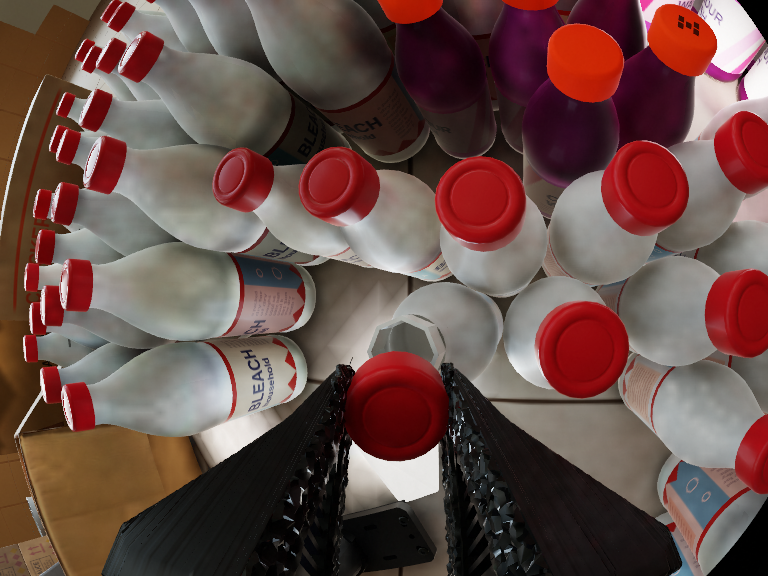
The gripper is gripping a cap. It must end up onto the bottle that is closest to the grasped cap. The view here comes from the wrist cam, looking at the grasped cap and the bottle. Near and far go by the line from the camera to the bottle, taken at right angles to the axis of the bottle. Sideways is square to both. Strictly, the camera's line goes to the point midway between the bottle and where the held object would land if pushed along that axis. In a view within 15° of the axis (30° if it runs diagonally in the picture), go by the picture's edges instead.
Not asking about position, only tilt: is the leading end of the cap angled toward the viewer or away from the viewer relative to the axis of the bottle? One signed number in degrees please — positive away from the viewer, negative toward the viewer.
13

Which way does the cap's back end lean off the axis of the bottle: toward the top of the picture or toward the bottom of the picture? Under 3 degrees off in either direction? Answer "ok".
down
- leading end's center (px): [396, 398]
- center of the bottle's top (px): [401, 353]
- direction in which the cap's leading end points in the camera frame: [0.04, -0.06, 1.00]
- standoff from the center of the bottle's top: 8.5 mm
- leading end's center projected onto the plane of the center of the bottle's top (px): [405, 391]
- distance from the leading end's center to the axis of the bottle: 12.5 mm
